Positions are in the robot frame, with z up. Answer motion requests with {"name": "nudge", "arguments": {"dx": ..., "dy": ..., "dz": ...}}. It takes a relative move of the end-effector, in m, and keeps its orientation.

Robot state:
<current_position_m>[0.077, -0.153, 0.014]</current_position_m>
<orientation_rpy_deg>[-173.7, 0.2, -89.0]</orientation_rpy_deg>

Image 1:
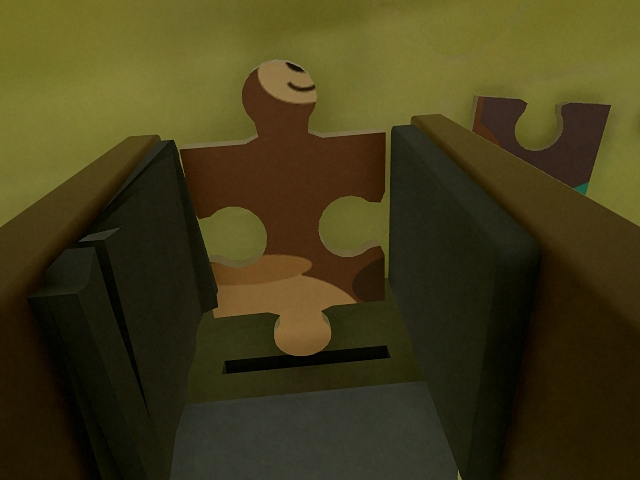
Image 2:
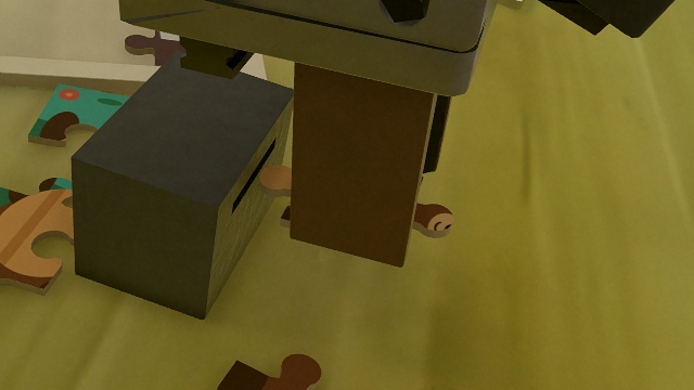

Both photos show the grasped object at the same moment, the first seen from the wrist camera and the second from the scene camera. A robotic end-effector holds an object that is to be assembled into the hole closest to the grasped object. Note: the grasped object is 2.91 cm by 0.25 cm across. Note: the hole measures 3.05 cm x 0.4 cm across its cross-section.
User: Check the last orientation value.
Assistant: [-173.7, 0.2, -89.0]
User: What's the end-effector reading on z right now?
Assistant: 0.014
